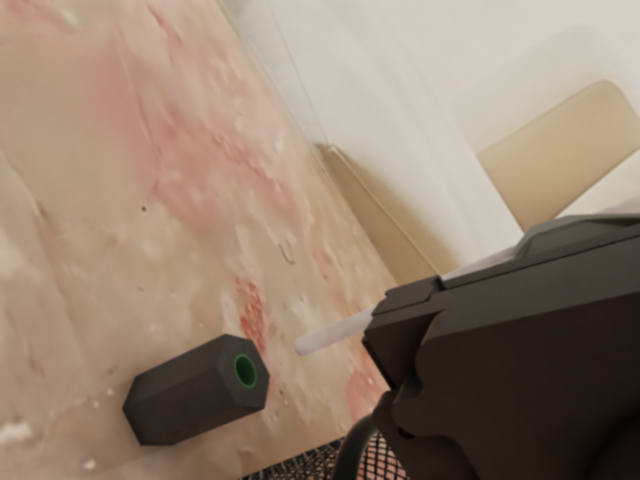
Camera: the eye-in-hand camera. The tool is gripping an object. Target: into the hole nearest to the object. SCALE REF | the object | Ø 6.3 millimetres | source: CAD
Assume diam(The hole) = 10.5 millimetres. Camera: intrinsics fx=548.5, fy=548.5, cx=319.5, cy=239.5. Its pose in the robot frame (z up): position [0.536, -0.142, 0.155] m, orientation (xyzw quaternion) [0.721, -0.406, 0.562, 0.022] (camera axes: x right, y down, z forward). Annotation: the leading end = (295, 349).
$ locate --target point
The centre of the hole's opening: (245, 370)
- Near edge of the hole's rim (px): (237, 374)
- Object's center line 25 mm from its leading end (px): (358, 322)
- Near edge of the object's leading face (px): (292, 351)
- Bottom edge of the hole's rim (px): (251, 385)
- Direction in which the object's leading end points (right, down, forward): [-0.83, 0.42, 0.38]
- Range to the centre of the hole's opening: 19.6 cm
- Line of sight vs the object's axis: 61°
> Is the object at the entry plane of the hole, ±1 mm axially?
No
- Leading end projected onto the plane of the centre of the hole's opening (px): (251, 368)
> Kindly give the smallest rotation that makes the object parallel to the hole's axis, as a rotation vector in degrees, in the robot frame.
[0, 0, 0]
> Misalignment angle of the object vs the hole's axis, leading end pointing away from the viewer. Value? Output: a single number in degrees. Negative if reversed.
0
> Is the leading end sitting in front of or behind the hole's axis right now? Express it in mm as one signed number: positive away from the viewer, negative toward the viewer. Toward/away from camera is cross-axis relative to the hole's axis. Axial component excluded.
4
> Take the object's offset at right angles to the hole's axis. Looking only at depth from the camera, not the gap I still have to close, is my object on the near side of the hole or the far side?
It's on the far side.
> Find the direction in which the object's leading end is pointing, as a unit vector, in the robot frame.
[0.01, 0.00, -1.00]
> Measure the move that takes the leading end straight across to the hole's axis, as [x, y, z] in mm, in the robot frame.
[-2.7, 2.6, 0.0]
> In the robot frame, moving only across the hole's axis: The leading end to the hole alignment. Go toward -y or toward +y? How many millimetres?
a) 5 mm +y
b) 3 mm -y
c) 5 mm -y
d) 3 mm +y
d
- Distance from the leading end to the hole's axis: 4 mm
